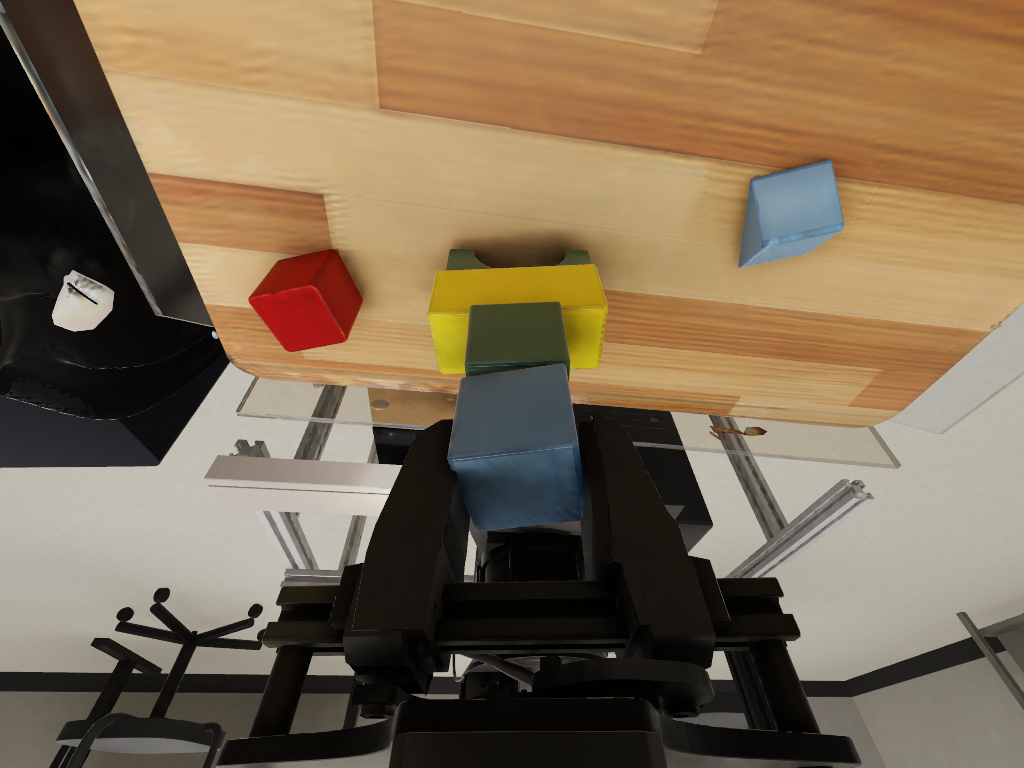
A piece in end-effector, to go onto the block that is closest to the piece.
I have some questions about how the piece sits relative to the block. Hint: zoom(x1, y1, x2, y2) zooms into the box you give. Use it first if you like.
zoom(430, 300, 670, 540)
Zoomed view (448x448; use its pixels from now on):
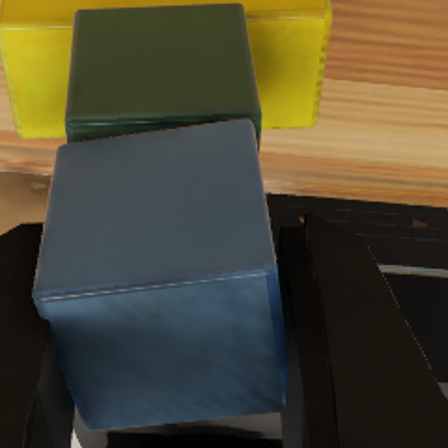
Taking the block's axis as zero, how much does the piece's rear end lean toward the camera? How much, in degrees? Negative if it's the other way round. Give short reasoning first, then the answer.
Leading end at [168, 201]
30 mm back along its center line: [170, 360]
If it were straight, that would be at [175, 374]
The difference has a component of 12.9 px toward the camera
At about 4.2 px/mm, that's 12.9 / 4.2 = 3.1 mm
Its rear end leans asin(3.1 / 30) = 6° that way, so its leading end points away from the camera
Answer: 6
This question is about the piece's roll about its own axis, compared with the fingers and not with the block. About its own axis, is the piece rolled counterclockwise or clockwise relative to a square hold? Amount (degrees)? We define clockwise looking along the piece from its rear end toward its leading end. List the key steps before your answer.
Across its leading end, its midline runs from [77, 213] to [262, 189]
Square in the fingers, that would run from [75, 204] to [262, 198]
So it's rolled about 7° counterclockwise
Answer: Counterclockwise, 7 deg
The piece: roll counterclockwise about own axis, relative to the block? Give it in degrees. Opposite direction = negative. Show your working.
Across its leading end, its midline runs from [77, 213] to [262, 189]
Matched to the block, that would run from [74, 204] to [262, 199]
So it's rolled about 8° counterclockwise
Answer: 8
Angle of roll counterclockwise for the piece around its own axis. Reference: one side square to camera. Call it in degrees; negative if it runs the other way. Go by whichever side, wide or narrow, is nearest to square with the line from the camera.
9
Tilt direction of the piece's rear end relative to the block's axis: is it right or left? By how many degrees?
Left, 1 deg
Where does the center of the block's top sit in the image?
[166, 187]
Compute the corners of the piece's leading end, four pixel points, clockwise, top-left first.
[53, 142], [252, 114], [270, 254], [97, 276]
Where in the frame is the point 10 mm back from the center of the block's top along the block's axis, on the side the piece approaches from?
[168, 236]
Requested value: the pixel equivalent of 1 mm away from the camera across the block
4.4
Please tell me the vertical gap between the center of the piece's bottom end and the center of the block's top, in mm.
2.6 mm
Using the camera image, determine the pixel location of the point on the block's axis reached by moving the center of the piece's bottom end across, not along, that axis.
[166, 200]
